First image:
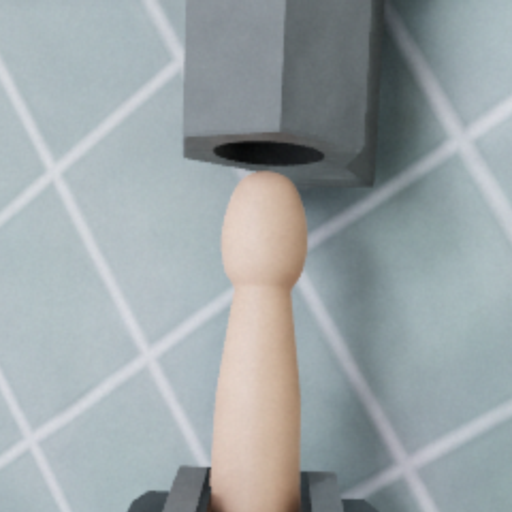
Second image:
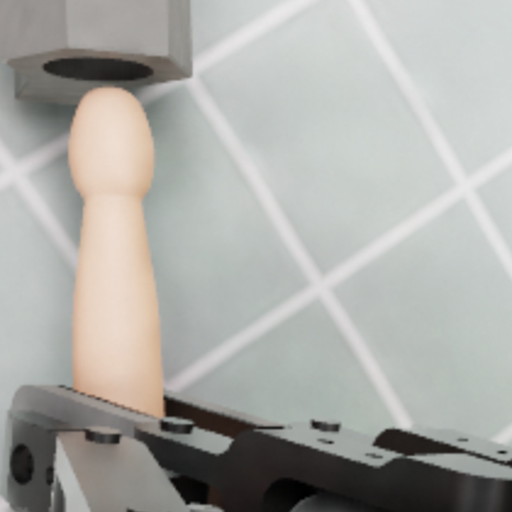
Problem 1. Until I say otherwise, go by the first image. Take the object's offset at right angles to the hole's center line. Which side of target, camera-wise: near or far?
Near.
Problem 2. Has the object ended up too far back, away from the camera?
No
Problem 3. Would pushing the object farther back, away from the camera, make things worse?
No
